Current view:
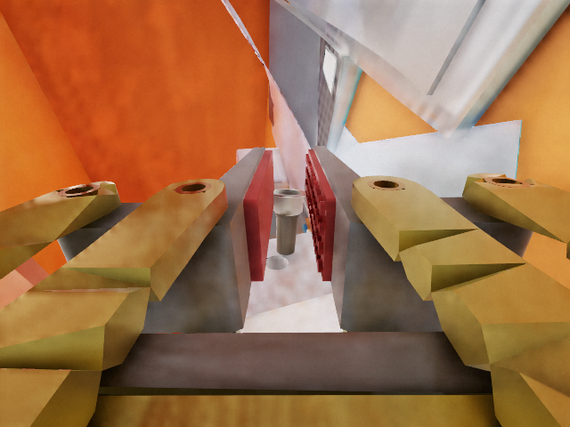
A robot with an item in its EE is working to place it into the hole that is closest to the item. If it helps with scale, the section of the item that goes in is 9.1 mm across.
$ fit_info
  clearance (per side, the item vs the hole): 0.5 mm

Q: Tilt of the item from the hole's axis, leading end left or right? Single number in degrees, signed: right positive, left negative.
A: -1.3
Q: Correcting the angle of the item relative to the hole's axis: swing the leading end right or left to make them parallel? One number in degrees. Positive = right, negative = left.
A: 1.3
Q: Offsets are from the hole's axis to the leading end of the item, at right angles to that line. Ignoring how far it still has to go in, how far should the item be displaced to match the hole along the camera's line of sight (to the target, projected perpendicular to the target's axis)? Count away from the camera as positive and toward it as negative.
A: -5 mm
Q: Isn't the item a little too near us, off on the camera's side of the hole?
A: No
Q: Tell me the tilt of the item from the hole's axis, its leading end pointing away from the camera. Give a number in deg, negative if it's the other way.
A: -9.5
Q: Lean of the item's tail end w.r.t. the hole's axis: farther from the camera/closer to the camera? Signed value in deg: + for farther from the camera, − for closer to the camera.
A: 9.5
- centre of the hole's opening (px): [276, 262]
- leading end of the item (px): [285, 251]
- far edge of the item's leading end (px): [285, 247]
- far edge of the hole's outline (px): [277, 255]
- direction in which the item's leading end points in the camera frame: [-0.05, 0.96, 0.29]
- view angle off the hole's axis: 52.9 degrees
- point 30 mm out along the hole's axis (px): [277, 199]
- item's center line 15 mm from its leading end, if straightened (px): [286, 222]
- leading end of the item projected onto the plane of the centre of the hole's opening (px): [285, 256]
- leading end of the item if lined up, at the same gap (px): [276, 258]
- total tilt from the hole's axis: 9.6 degrees
